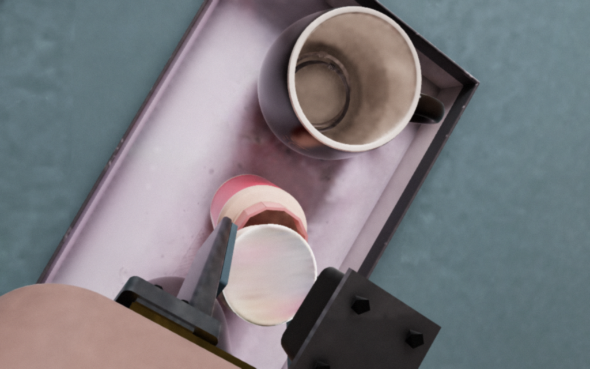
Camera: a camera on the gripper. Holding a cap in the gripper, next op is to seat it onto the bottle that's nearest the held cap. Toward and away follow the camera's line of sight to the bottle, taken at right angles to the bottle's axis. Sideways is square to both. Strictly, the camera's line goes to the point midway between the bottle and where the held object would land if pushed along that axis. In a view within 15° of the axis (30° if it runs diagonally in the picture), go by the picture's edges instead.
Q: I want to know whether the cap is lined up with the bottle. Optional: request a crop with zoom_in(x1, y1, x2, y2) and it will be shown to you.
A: zoom_in(200, 179, 390, 369)
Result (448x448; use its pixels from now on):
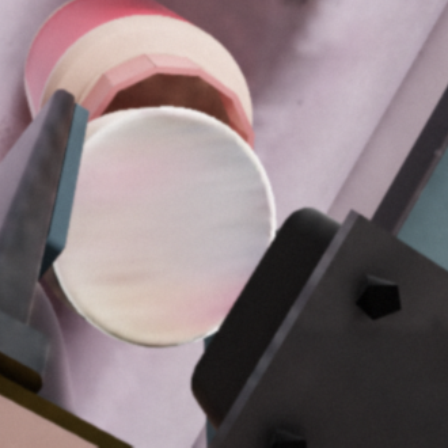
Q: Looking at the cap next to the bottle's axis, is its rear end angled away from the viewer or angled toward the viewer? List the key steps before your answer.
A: Leading end at (137, 218)
10 mm back along its center line: (153, 222)
If it were straight, that would be at (146, 235)
The difference has a component of 6.2 px toward the viewer
At about 5.26 px/mm, that's 6.2 / 5.26 = 1.2 mm
Its rear end leans asin(1.2 / 10) = 7° that way, so its leading end points away from the viewer
=> Toward
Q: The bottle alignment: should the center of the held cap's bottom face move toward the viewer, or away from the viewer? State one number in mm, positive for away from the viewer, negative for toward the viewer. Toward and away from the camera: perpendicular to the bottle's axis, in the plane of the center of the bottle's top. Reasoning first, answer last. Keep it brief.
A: Leading end at (137, 218), bottle at (169, 152)
Gap along the axis ≈ 9.9 mm
Pushed straight on, it lands at (129, 202)
Its miss has a component of 20.9 px away from the viewer
Scale that way ≈ 4.81 px/mm
Offset = 20.9 / 4.81 = 4.3 mm
=> -4.3
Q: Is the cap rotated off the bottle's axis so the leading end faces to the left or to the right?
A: Left
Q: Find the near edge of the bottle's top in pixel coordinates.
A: (124, 79)
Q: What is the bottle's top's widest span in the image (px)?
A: 177
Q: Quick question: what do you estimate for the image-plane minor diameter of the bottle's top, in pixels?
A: 166
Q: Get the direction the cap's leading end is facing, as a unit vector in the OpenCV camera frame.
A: [-0.37, 0.11, 0.92]
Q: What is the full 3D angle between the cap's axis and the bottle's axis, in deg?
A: 15
